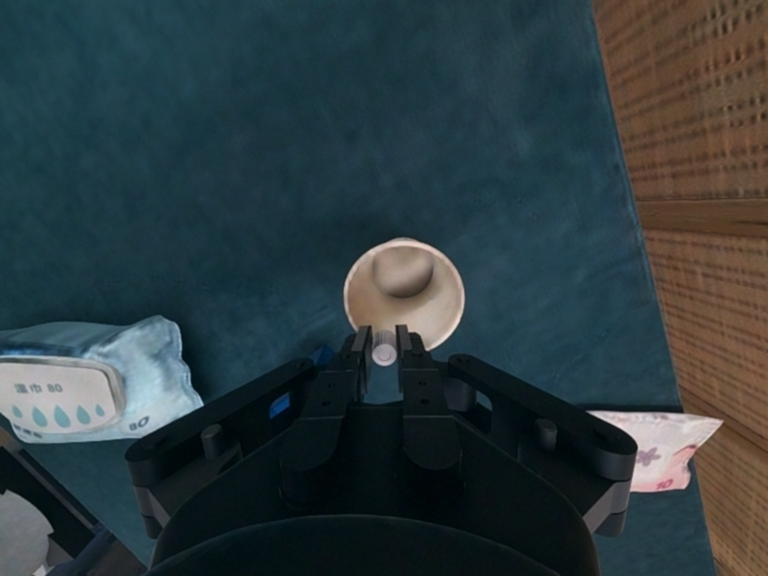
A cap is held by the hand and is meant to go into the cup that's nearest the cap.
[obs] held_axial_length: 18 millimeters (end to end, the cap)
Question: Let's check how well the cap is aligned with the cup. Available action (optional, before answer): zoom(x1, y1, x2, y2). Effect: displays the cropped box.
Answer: zoom(230, 220, 500, 490)
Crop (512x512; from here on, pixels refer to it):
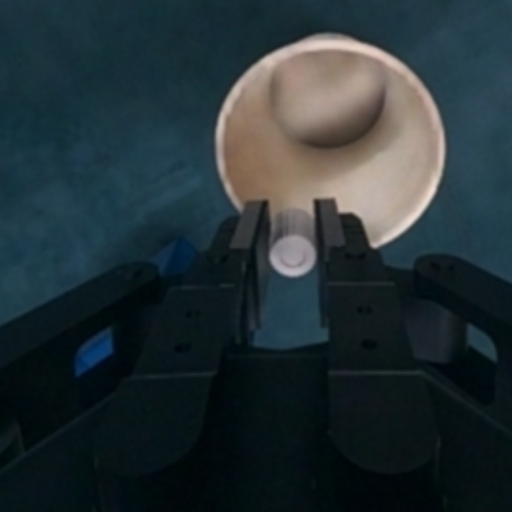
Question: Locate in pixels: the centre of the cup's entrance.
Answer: (328, 155)
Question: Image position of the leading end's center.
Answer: (293, 227)
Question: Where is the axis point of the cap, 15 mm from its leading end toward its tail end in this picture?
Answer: (292, 251)
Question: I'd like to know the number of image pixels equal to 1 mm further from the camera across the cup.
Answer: 3.0
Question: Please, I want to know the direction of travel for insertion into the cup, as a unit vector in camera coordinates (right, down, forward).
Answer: [0.04, -0.29, 0.96]
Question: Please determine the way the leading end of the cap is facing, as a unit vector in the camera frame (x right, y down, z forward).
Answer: [0.01, -0.29, 0.96]
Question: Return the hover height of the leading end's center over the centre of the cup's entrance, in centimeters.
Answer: 0.3 cm
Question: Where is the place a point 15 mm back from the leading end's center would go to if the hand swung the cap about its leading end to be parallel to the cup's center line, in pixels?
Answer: (291, 251)
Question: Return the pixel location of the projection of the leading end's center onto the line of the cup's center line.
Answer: (328, 158)
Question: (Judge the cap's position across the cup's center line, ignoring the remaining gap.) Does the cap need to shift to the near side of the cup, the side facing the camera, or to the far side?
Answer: near
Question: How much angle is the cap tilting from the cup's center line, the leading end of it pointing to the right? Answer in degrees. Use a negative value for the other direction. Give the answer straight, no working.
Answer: -1.7
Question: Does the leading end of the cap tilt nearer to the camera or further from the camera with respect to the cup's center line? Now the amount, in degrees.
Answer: 0.0°
